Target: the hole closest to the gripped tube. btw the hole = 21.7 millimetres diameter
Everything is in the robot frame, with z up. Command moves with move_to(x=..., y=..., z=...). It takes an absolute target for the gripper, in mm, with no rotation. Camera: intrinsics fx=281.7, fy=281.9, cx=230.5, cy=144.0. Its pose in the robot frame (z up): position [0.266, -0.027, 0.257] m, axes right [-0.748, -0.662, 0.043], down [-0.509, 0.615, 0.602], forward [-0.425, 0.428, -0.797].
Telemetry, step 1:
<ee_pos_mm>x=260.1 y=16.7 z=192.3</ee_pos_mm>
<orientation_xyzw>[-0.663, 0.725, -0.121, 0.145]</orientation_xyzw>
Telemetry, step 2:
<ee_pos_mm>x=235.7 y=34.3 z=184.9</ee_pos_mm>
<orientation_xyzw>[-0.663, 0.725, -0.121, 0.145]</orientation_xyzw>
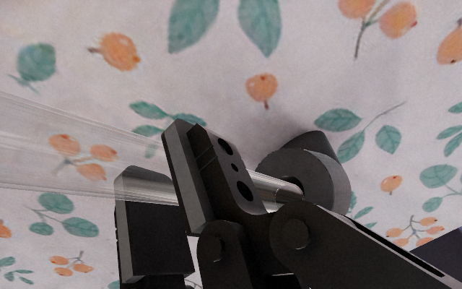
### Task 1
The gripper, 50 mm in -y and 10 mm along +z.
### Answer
move_to(x=235.7, y=-15.7, z=194.9)

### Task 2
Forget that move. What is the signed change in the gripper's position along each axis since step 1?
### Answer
x=-24.4 y=17.6 z=-7.4

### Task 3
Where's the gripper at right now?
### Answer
x=235.7 y=34.3 z=184.9
